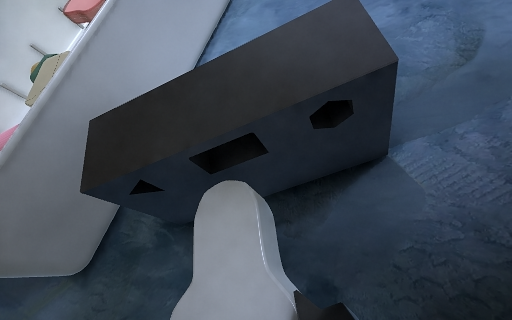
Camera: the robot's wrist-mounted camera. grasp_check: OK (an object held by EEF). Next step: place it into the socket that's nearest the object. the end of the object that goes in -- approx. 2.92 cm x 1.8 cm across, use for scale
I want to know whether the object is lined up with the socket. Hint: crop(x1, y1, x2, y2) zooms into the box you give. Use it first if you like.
crop(110, 40, 390, 320)
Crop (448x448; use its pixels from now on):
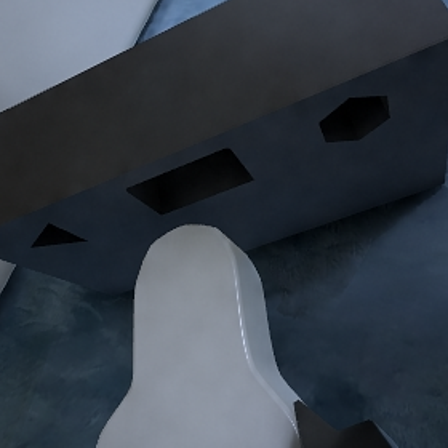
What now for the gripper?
Swing the object's rear end 6.3° to the right, pivoting on its leading end. Move the object 1.0 mm to the right and 7.9 mm toward the viewer. Then push it straight in.
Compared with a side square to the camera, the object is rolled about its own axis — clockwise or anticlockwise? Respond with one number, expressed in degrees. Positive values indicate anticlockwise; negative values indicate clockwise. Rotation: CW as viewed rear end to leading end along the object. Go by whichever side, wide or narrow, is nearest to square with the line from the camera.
25.8
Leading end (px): [196, 236]
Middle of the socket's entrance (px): [191, 184]
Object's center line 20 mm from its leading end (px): [200, 307]
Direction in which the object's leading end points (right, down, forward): [-0.09, -0.86, 0.51]
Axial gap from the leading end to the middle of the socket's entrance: 12.2 mm
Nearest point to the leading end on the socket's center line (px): [198, 223]
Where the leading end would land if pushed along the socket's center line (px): [190, 198]
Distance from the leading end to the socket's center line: 8.0 mm
